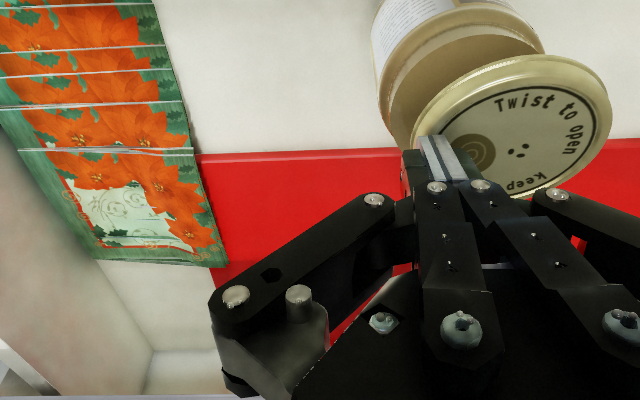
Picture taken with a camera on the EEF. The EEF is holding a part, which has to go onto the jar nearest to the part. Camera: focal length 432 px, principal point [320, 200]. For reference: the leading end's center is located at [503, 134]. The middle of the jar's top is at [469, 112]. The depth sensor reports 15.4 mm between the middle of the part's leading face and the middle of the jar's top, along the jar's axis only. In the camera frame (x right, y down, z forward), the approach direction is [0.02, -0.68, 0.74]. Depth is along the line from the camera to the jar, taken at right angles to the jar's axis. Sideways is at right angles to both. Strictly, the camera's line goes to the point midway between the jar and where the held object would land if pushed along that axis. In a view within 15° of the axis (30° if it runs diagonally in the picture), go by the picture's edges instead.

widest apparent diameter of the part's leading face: 206 px
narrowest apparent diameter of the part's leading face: 126 px
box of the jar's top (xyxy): [390, 34, 553, 172]
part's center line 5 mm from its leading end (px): [506, 143]
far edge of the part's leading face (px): [526, 184]
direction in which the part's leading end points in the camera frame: [0.00, -0.79, 0.62]
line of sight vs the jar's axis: 35 degrees
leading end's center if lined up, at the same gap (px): [478, 132]
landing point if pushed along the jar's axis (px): [492, 114]

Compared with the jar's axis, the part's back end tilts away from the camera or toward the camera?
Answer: away

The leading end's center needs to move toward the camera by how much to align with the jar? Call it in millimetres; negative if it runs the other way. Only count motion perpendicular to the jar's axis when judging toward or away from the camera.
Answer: 6.3

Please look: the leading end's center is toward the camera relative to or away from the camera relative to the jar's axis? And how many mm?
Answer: away, 6.3 mm

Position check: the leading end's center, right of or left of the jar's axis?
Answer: right

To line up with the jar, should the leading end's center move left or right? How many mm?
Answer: left, 7.7 mm
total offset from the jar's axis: 10.0 mm
